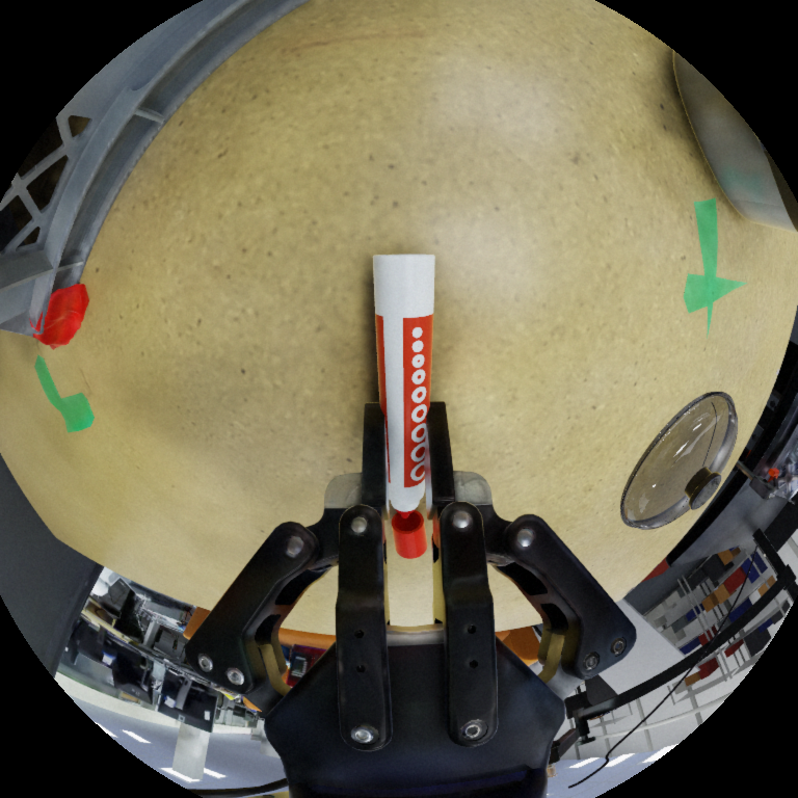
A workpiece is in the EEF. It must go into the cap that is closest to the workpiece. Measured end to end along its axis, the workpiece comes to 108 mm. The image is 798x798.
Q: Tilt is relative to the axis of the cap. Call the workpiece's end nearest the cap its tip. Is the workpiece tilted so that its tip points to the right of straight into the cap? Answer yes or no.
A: no

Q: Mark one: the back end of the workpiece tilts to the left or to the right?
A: right

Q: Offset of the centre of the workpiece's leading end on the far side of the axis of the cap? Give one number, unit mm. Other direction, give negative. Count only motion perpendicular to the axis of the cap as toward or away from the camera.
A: -7.0

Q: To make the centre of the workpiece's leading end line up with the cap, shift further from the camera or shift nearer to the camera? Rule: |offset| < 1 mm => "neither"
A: Further
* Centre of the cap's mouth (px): [407, 520]
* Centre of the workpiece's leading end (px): [405, 515]
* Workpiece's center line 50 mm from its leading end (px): [404, 424]
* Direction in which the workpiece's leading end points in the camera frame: [0.01, 0.89, 0.47]
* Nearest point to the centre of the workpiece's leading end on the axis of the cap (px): [404, 504]
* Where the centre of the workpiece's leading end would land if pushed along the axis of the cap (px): [407, 531]
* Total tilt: 6°
